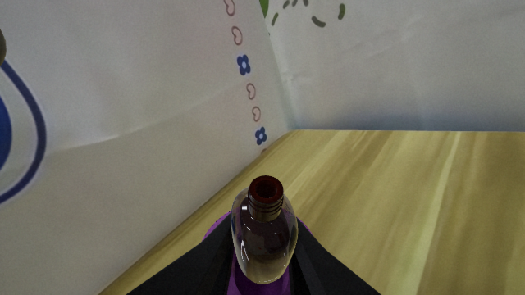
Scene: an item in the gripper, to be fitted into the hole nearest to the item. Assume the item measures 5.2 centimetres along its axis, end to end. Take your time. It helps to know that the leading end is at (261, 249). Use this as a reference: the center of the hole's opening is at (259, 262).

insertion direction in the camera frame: [-0.04, 0.64, 0.77]
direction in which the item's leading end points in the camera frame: [-0.04, 0.72, 0.69]
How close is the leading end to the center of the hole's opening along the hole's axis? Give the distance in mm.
Unclear when looking along the axis: probably 4 to 18 mm. A look from the side would settle it.
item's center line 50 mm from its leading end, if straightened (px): (266, 206)
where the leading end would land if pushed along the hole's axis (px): (260, 254)
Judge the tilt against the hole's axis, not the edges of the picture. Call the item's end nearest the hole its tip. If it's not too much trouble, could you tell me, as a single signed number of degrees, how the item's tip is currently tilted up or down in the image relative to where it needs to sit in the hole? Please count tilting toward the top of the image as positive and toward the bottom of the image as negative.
-6°
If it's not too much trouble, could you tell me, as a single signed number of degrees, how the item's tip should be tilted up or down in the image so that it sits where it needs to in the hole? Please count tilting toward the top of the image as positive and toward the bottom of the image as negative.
+6°
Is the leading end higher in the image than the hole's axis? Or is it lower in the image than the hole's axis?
higher
